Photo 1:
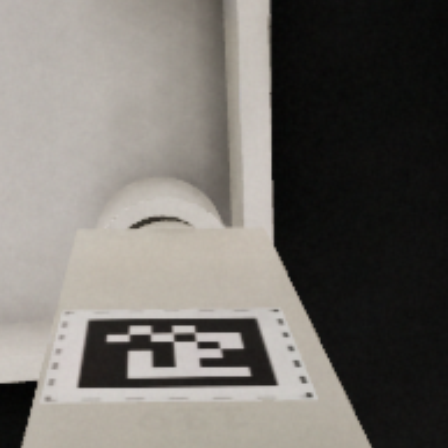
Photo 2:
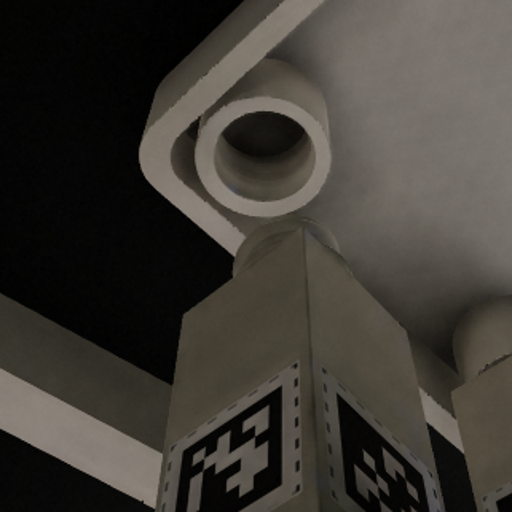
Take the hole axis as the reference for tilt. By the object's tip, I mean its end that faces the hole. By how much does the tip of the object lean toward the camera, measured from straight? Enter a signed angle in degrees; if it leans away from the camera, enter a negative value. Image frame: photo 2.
-1.7°

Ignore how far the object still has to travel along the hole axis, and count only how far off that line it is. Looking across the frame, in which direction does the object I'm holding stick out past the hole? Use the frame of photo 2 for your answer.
To the right.

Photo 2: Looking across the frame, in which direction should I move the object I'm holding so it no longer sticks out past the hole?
To the left.

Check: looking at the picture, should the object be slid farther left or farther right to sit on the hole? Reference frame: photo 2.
Farther left

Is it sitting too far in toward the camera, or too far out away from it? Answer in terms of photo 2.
Too far out away from it

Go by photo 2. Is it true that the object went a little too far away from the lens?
Yes
